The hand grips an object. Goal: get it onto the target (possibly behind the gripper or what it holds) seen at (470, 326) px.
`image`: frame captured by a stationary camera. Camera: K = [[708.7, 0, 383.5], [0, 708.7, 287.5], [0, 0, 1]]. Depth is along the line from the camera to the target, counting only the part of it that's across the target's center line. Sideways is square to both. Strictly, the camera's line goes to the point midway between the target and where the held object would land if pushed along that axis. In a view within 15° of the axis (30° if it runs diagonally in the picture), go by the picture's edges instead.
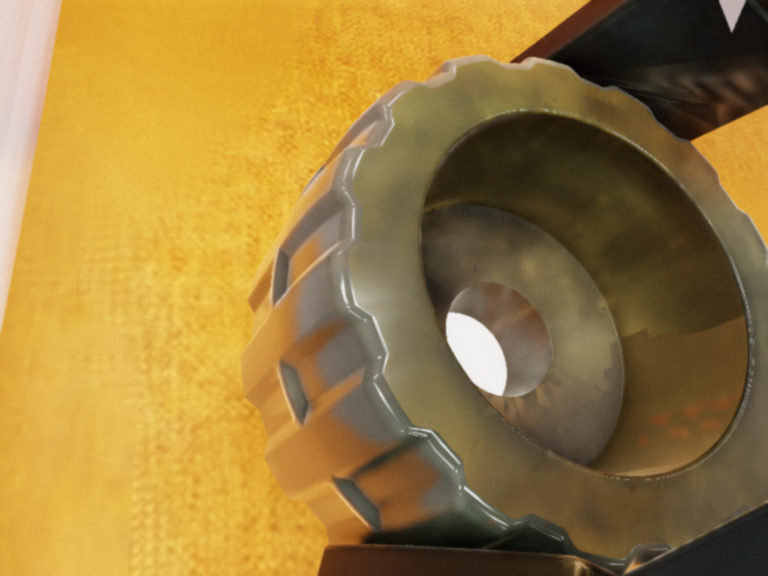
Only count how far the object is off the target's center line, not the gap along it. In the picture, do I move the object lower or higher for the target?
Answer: Move it higher in the picture.
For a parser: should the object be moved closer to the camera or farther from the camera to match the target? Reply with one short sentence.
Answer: It should be moved farther from the camera.
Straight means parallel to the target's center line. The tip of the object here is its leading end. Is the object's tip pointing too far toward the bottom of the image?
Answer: No
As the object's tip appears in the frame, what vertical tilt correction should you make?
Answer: Tip tilted down
